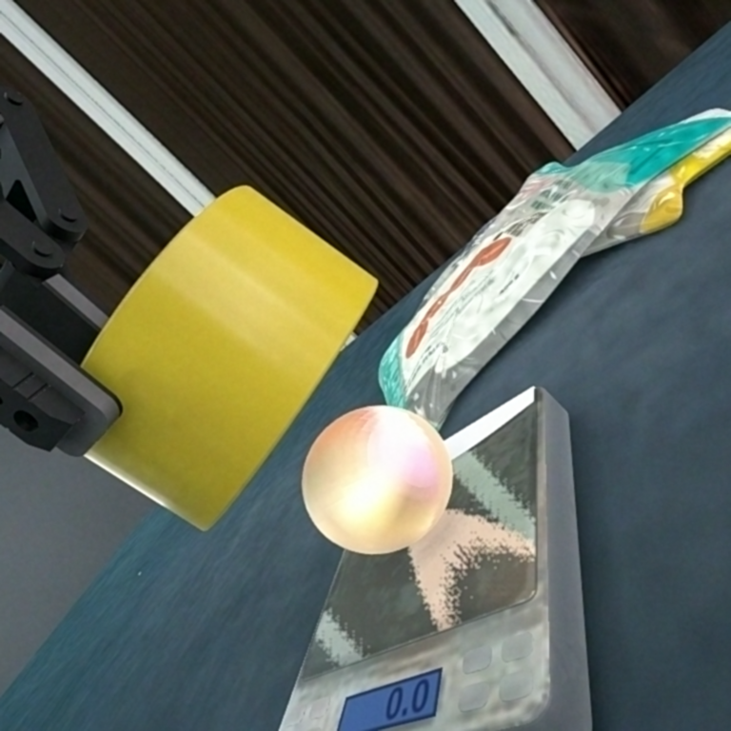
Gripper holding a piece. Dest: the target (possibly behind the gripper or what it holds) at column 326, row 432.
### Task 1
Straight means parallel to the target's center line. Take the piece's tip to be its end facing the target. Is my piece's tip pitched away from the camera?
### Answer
No.
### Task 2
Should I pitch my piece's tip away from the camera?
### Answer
Yes.
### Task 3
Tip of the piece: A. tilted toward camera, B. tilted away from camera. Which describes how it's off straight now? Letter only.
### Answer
A
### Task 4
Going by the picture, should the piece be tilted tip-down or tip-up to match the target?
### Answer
tip-down
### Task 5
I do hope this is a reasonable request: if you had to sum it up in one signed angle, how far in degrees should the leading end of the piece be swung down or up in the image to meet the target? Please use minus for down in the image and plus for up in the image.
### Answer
-8°
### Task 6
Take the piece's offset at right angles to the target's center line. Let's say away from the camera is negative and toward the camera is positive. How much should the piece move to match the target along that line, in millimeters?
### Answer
+7 mm
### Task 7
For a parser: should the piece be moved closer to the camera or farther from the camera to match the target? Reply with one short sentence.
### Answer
It should be moved closer to the camera.
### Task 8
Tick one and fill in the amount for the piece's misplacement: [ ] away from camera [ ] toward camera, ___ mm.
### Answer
Away from camera, 7 mm
